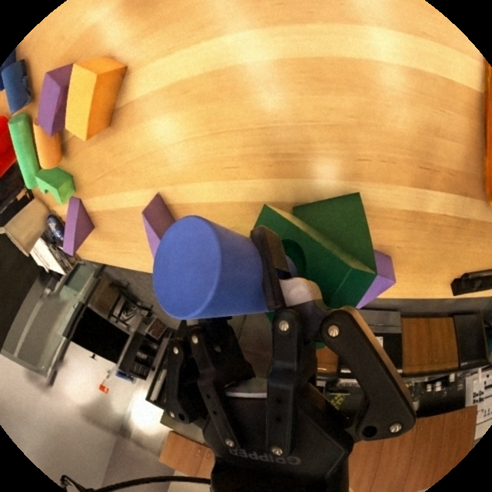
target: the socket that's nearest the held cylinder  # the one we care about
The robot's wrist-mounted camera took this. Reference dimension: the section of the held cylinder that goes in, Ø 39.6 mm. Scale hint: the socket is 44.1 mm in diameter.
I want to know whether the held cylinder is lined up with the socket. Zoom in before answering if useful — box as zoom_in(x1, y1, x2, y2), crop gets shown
zoom_in(140, 140, 410, 410)
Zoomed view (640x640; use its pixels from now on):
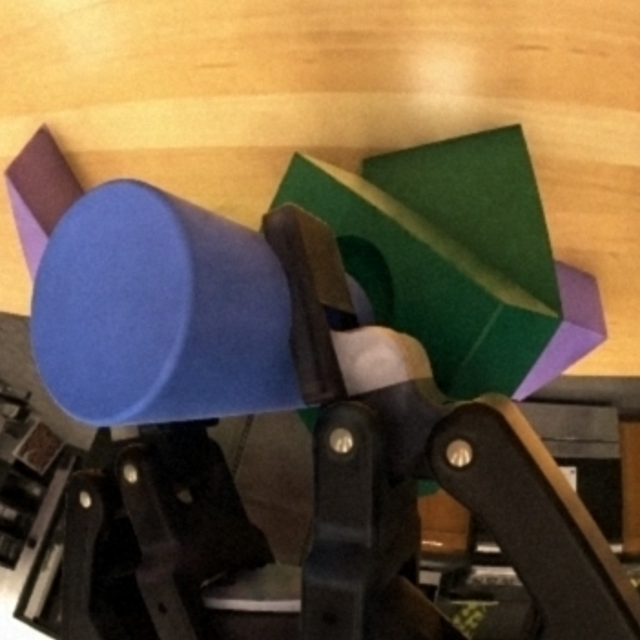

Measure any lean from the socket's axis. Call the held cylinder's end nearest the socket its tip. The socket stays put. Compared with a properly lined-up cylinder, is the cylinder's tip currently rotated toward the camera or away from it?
The tip is rotated 25° away from the camera.

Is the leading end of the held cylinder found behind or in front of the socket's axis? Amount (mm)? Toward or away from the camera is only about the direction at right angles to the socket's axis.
in front, 0.3 mm

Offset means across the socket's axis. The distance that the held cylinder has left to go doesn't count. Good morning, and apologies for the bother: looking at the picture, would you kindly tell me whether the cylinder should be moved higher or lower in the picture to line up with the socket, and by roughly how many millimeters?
Higher, by 7.9 mm

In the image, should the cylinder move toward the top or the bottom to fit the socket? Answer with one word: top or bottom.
top
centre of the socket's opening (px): [337, 310]
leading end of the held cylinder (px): [309, 334]
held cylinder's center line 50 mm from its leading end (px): [194, 312]
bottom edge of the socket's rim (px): [324, 386]
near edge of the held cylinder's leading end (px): [377, 346]
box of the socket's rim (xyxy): [291, 235, 394, 387]
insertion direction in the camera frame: [0.84, 0.21, 0.50]
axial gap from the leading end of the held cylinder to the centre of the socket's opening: 8.9 mm
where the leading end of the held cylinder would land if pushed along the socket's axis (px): [333, 337]
